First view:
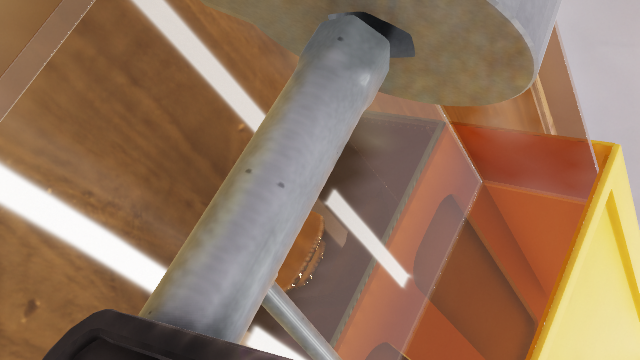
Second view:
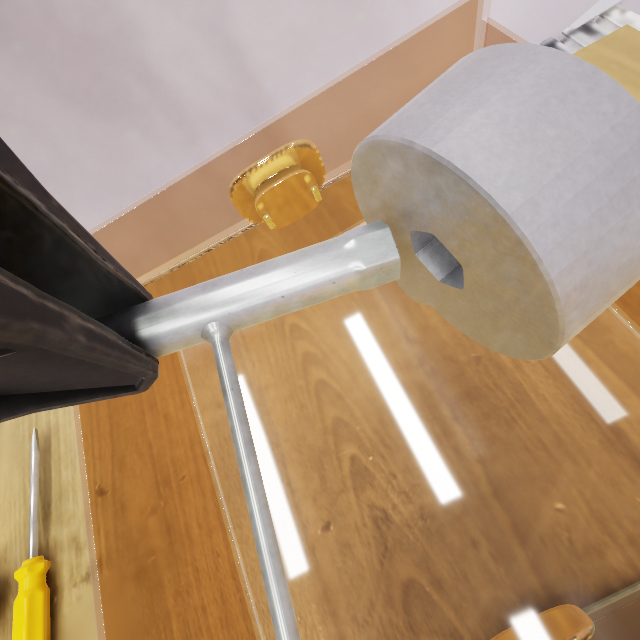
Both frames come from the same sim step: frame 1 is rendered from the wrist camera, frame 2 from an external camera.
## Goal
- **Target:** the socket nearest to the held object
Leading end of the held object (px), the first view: [354, 47]
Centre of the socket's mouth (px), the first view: [372, 36]
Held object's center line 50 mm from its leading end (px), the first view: [233, 253]
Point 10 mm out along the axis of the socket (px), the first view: [356, 77]
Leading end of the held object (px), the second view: [390, 249]
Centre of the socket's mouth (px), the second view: [436, 259]
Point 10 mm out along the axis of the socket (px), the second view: [408, 283]
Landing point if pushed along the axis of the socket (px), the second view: [411, 231]
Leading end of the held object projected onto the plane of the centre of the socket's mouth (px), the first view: [368, 13]

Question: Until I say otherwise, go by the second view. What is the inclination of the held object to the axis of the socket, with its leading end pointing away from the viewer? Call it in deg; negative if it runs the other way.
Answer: -1

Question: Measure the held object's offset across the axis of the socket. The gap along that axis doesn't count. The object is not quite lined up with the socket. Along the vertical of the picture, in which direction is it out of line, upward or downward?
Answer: Upward

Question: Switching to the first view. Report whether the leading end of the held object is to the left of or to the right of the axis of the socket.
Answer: Left

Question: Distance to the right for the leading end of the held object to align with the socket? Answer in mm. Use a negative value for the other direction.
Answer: +3

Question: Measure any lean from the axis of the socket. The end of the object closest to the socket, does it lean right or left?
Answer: It leans right.

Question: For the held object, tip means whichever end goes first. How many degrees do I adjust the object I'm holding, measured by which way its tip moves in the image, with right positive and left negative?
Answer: -7°
